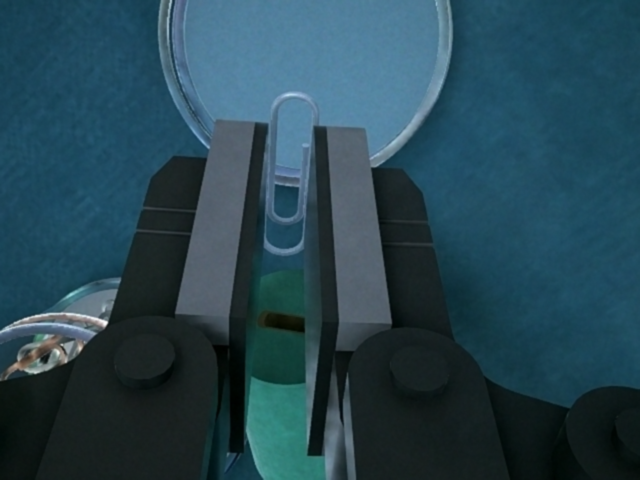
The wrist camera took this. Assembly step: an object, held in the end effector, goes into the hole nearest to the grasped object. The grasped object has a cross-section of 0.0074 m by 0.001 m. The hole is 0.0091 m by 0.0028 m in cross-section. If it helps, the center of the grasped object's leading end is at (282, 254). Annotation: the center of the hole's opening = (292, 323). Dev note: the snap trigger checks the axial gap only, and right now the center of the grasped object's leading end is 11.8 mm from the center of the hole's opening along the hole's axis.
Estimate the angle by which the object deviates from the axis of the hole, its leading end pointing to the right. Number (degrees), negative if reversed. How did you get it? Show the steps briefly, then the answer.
Leading end at (282, 254)
20 mm back along its center line: (289, 143)
If it were straight, that would be at (267, 154)
The difference has a component of 23.4 px to the right
At about 7.55 px/mm, that's 23.4 / 7.55 = 3.1 mm
Its back end leans asin(3.1 / 20) = 9° that way, so its leading end points to the left
Answer: -9
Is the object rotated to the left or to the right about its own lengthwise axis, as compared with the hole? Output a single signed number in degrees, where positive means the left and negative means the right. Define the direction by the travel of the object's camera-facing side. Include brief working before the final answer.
Across its leading end, its midline runs from (263, 253) to (302, 255)
Matched to the hole, that would run from (264, 250) to (301, 258)
So it's rolled about 13° to the right
Answer: -13
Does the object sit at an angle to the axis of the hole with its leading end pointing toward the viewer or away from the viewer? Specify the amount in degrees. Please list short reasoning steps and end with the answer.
If it were straight, the object would be seen about 42° from end-on
It's seen about 48° from end-on
Its back end leans 48 - 42 = 6° away from the viewer, so its leading end points toward the viewer
Answer: 6 deg toward
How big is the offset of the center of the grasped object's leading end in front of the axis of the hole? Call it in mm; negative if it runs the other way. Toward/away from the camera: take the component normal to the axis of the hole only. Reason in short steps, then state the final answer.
Leading end at (282, 254), hole at (292, 323)
Gap along the axis ≈ 11.8 mm
Pushed straight in, it lands at (290, 302)
Its miss has a component of 20.7 px away from the viewer
Scale that way ≈ 4.97 px/mm
Offset = 20.7 / 4.97 = 4.2 mm
Answer: -4.2
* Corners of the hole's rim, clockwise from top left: (267, 312), (322, 320), (318, 334), (262, 325)
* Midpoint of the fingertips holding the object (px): (286, 211)
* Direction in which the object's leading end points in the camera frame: [-0.07, 0.75, 0.65]
